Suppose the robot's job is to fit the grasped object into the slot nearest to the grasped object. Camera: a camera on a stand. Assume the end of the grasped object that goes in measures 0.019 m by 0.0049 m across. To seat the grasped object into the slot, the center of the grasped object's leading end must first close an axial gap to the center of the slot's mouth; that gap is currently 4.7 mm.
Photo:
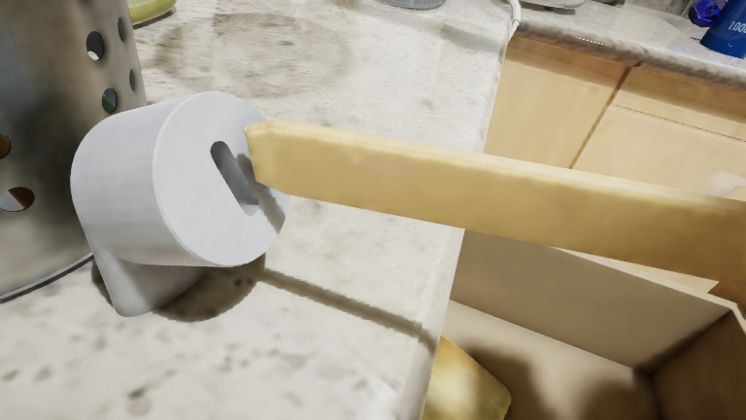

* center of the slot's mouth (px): (236, 179)
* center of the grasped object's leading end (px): (251, 153)
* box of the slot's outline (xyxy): [210, 140, 258, 215]
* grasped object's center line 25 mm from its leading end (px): (352, 171)
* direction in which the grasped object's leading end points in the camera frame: [-0.94, -0.20, 0.26]
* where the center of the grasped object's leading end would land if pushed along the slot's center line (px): (236, 155)
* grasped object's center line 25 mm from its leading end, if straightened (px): (345, 140)

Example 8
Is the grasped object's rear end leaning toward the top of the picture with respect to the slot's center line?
no

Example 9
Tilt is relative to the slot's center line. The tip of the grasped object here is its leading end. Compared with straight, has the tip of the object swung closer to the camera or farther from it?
closer

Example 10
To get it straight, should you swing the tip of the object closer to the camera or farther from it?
farther

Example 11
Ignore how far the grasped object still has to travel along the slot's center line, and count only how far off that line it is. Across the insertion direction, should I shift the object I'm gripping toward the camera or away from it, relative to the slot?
I should shift it toward the camera.

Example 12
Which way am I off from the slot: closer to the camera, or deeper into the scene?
Deeper into the scene.
